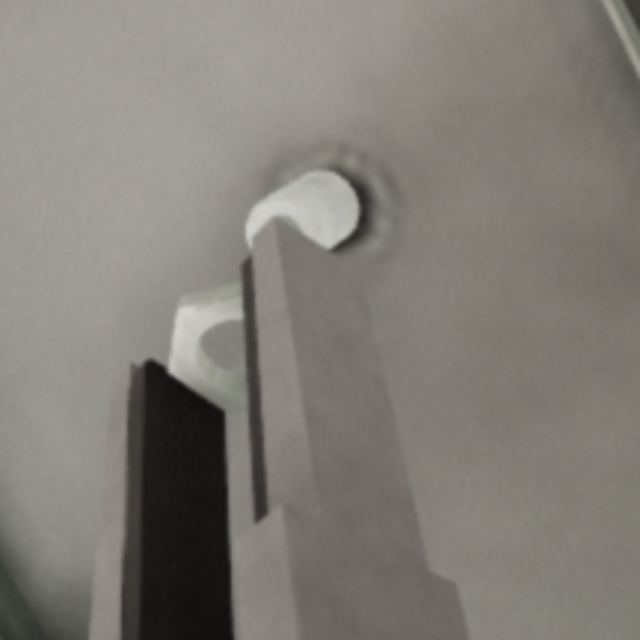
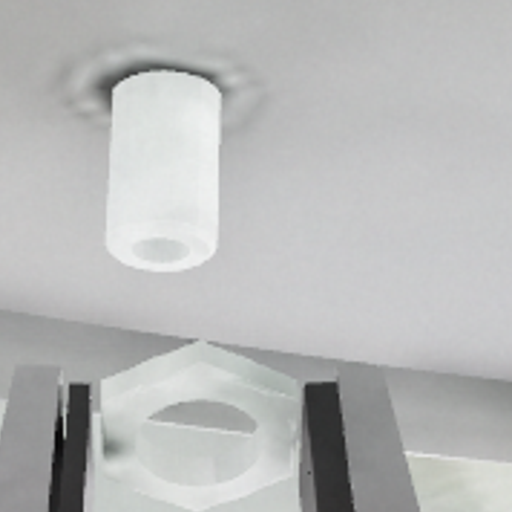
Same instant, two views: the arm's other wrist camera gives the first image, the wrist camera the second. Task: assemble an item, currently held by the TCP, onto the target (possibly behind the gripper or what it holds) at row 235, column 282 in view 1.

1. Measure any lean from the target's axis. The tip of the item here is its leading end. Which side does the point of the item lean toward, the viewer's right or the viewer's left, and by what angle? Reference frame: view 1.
The viewer's left, 15°

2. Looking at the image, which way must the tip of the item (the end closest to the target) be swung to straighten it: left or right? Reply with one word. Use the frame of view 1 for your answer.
right

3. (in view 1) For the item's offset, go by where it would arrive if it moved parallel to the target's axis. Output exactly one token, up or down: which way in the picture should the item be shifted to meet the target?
up

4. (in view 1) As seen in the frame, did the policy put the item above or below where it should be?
Below

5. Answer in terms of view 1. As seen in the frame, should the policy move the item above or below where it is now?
Above

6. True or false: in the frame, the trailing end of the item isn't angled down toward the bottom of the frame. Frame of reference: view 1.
False

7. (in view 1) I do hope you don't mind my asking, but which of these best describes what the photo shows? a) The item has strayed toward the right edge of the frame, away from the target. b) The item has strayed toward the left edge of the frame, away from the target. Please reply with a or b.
a
